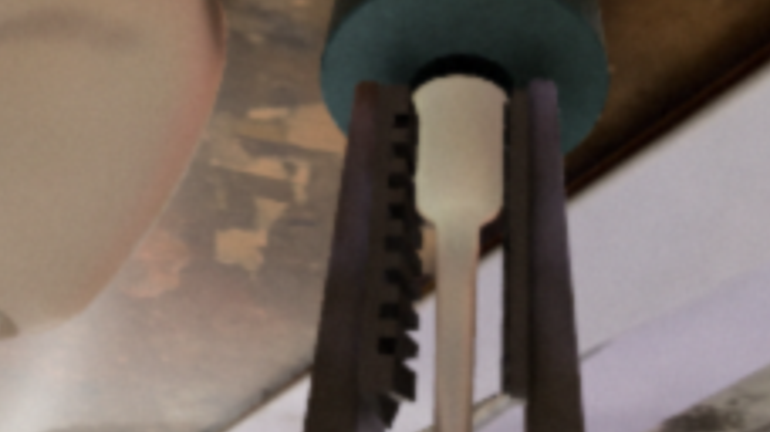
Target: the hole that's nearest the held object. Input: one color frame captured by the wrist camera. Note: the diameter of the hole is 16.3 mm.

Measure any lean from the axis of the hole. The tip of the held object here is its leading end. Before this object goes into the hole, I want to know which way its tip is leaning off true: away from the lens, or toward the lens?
Toward the lens
